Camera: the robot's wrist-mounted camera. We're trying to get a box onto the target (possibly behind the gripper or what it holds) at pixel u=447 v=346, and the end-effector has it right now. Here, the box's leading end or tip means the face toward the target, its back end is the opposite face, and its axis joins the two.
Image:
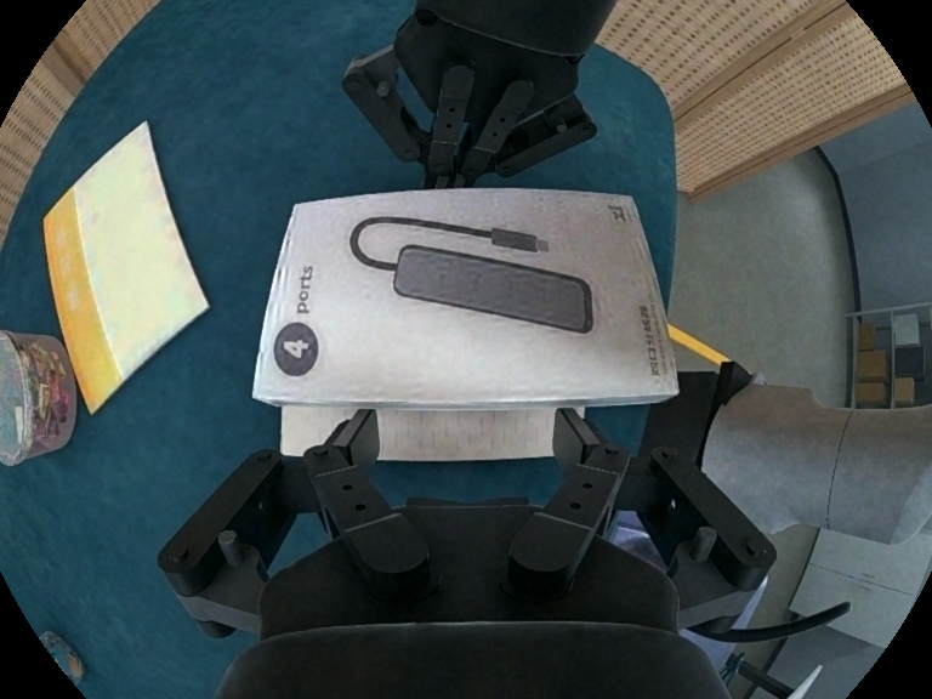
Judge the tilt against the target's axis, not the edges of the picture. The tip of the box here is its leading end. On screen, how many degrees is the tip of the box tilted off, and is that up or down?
15°, down

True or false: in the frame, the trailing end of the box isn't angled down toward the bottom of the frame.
True

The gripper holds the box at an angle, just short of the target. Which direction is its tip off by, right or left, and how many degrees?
Right, 15 degrees

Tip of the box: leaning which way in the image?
Right

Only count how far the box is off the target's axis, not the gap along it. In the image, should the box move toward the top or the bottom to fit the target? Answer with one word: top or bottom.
bottom

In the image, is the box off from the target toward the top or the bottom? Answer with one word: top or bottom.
top

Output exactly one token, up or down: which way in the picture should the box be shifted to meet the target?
down
